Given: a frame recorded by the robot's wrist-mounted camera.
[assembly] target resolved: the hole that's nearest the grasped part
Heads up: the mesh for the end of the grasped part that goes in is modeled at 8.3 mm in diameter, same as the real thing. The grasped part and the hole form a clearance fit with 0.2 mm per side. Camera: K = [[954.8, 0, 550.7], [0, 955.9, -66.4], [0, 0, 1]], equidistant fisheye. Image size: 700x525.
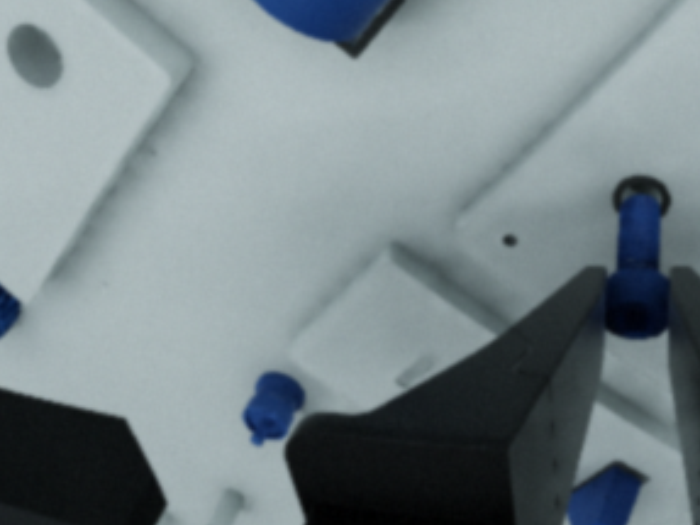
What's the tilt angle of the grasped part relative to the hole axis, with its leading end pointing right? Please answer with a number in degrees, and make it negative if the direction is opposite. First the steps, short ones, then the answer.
Leading end at (640, 207)
20 mm back along its center line: (638, 285)
If it were straight, that would be at (636, 266)
The difference has a component of 2.6 px right
At about 5.34 px/mm, that's 2.6 / 5.34 = 0.5 mm
Its back end leans asin(0.5 / 20) = 1° that way, so its leading end points left
So: -1

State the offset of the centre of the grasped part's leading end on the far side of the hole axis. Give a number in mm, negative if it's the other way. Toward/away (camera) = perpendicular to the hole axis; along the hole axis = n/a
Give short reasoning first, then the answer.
Leading end at (640, 207), hole at (641, 199)
Gap along the axis ≈ 12.7 mm
Pushed straight in, it lands at (641, 174)
Its miss has a component of 25.2 px to the near side
Scale that way ≈ 3.84 px/mm
Offset = 25.2 / 3.84 = 6.6 mm
So: -6.6

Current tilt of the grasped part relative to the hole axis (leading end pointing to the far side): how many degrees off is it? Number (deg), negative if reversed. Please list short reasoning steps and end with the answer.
If it were straight, the grasped part would be seen about 34° from end-on
It's seen about 49° from end-on
Its back end leans 49 - 34 = 15° to the far side, so its leading end points to the near side
So: -15
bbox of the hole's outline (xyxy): [621, 183, 661, 216]
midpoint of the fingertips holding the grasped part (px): (643, 280)
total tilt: 15°
